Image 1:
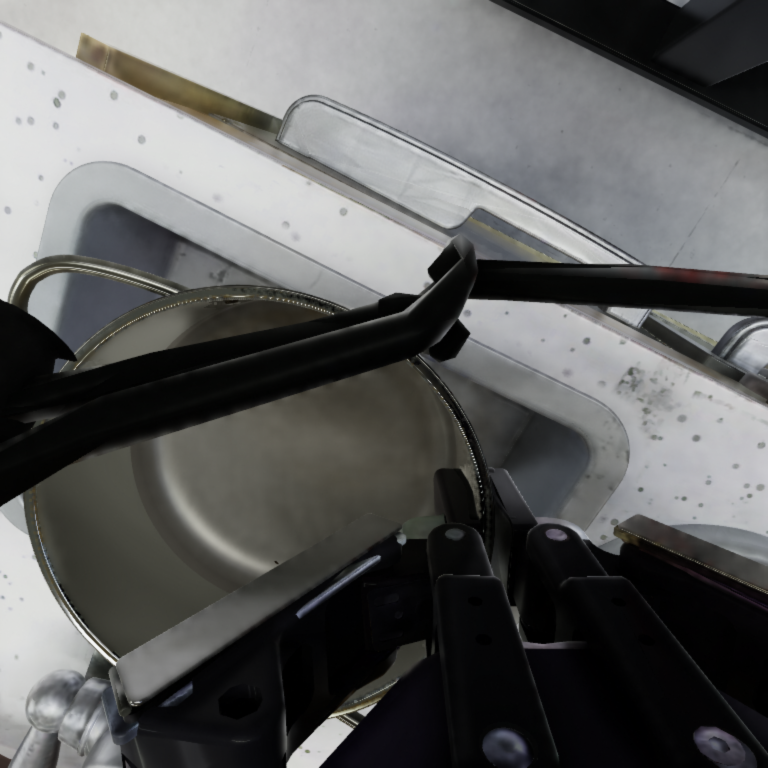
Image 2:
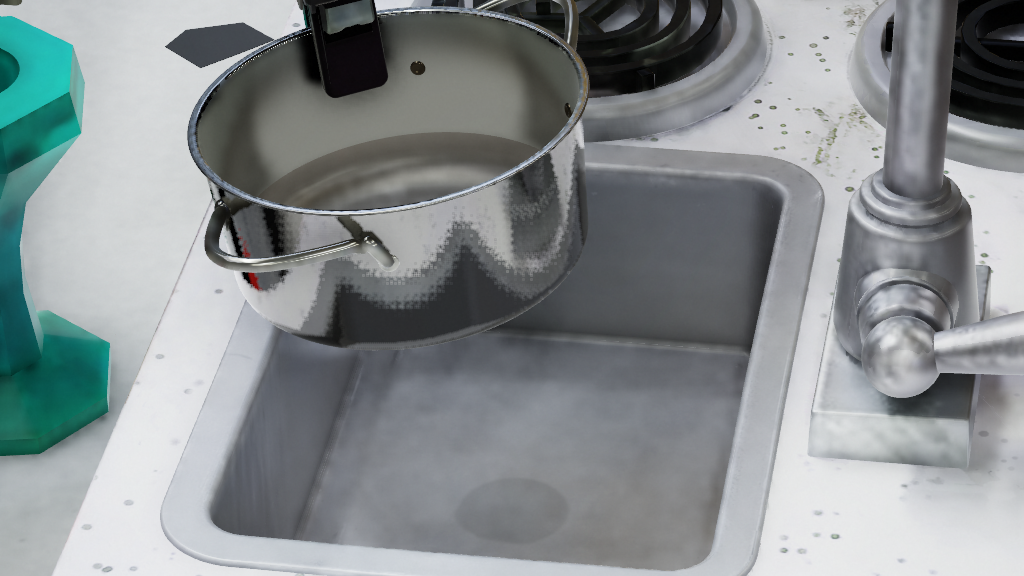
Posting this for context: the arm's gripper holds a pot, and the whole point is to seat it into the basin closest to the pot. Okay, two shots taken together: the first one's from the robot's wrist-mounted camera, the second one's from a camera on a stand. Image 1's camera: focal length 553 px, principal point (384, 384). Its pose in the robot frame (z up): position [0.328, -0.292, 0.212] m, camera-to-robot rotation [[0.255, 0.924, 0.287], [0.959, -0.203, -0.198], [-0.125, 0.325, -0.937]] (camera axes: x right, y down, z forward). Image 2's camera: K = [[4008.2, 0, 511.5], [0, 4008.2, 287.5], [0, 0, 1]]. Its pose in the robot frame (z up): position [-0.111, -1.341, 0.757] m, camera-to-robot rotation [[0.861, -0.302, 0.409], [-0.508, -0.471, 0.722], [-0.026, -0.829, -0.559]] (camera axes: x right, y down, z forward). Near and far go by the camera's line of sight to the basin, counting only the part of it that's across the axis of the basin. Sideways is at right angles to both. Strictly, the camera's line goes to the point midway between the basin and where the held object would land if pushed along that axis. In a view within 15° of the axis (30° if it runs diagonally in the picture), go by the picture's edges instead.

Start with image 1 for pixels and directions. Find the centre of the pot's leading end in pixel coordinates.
(301, 449)

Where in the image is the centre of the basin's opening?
(278, 477)

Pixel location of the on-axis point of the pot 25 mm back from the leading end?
(285, 475)

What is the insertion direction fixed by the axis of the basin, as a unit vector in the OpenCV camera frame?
[0.13, -0.33, 0.94]

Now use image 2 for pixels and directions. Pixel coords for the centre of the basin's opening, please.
(511, 343)

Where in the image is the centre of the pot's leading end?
(414, 264)

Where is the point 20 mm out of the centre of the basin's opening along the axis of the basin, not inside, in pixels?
(509, 293)

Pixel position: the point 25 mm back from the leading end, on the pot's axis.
(403, 200)

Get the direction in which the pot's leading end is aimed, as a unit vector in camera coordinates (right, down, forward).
[0.13, 0.83, 0.54]

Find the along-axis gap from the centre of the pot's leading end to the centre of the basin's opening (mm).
25.3

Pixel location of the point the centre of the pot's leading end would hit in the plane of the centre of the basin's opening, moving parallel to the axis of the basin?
(417, 327)

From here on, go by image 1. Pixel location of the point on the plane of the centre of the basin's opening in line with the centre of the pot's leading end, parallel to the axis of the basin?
(317, 422)

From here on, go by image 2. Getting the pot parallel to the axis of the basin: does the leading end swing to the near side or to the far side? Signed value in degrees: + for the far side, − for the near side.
1

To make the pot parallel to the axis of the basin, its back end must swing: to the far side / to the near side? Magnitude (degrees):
1° to the near side

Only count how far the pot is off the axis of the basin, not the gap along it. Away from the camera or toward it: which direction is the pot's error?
Away from the camera.

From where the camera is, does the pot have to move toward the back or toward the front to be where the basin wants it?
front

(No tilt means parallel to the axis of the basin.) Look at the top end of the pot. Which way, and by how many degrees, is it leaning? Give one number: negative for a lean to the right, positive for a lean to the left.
+6°

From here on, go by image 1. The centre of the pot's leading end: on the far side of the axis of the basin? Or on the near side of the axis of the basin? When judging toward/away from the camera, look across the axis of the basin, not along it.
near side

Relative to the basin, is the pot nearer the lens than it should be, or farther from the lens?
Nearer
